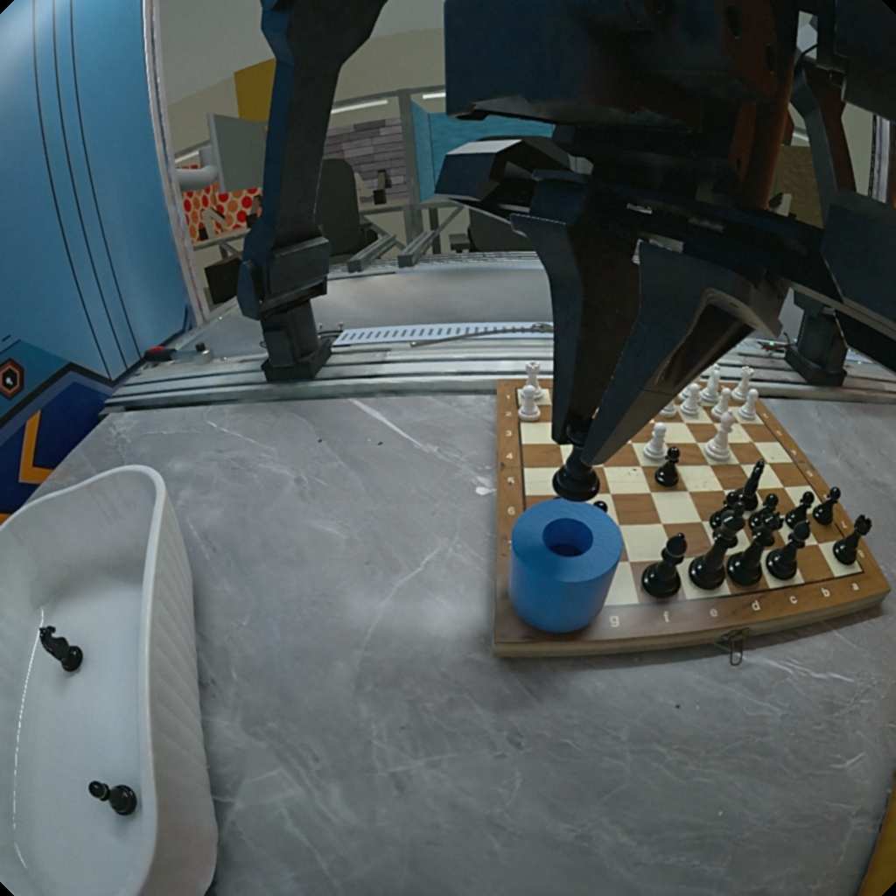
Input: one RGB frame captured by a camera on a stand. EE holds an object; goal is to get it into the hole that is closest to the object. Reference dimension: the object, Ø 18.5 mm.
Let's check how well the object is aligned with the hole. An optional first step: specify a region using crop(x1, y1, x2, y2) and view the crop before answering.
crop(430, 350, 670, 590)
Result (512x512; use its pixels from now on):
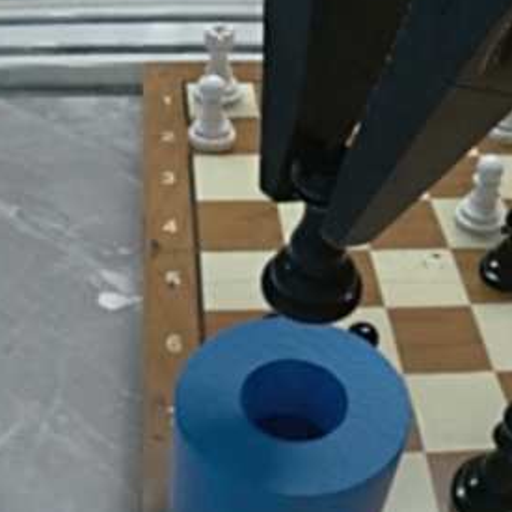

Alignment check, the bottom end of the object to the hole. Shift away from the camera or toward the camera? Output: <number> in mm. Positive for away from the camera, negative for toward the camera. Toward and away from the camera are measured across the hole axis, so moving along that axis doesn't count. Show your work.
Bottom at (310, 292), hole at (294, 398)
Gap along the axis ≈ 24.7 mm
Pushed straight in, it lands at (295, 387)
Its miss has a component of 11.5 px away from the camera
Scale that way ≈ 3.81 px/mm
Offset = 11.5 / 3.81 = 3.0 mm
Answer: -3.0

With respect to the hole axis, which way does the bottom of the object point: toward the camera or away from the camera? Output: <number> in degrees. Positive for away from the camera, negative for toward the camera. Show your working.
Bottom at (310, 292)
20 mm back along its center line: (324, 200)
If it were straight, that would be at (323, 200)
The difference has a component of 0.1 px toward the camera
At about 3.57 px/mm, that's 0.1 / 3.57 = 0.0 mm
Its back end leans asin(0.0 / 20) = 0° that way
Answer: 0

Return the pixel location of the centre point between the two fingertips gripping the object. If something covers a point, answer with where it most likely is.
(321, 223)

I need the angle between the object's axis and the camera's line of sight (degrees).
49 degrees

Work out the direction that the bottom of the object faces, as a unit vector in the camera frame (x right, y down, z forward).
[0.07, 0.80, 0.59]
